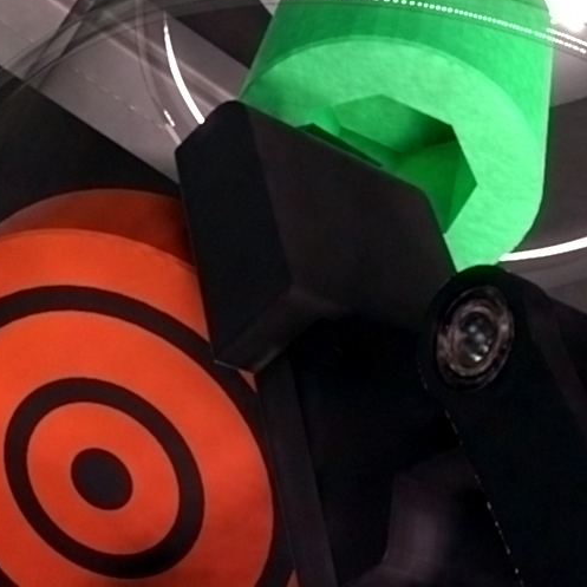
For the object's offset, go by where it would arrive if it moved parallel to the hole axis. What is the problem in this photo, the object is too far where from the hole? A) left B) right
A

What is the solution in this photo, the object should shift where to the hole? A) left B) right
B

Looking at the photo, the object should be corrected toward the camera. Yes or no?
No

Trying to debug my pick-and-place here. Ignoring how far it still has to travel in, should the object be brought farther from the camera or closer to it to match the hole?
Farther

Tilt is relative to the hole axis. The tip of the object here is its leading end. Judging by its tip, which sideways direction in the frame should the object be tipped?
Left

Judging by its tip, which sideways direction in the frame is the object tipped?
Right

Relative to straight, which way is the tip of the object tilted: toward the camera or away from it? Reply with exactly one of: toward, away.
away
